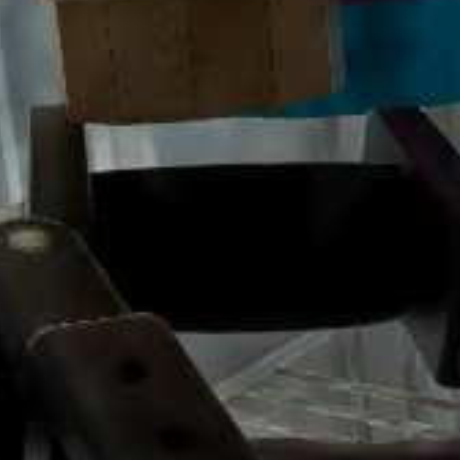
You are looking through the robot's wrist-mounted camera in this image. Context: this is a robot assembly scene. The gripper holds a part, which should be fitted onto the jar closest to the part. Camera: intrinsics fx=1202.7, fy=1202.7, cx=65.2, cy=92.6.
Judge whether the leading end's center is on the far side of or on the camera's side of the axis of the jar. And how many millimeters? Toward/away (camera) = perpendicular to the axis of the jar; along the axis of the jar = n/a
Can't tell exactly from this view: probably between 6.0 mm to the camera's side and 5.0 mm to the far side. I'd look again from closer, or from another side.

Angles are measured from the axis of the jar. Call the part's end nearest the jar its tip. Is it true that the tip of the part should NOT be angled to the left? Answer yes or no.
no

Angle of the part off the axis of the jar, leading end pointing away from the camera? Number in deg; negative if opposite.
+15

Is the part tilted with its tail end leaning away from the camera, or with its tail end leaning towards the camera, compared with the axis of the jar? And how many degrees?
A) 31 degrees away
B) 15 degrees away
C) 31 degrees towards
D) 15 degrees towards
D

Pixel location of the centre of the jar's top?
[203, 99]

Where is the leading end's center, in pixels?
[233, 171]

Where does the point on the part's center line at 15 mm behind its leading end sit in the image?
[238, 284]

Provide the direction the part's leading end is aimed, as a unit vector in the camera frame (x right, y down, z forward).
[-0.03, -0.99, 0.11]

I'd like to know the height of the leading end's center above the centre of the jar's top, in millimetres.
10.1 mm

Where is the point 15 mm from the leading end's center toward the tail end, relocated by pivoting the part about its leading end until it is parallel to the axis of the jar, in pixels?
[244, 279]

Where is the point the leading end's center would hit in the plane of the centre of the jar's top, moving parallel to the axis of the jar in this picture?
[225, 97]
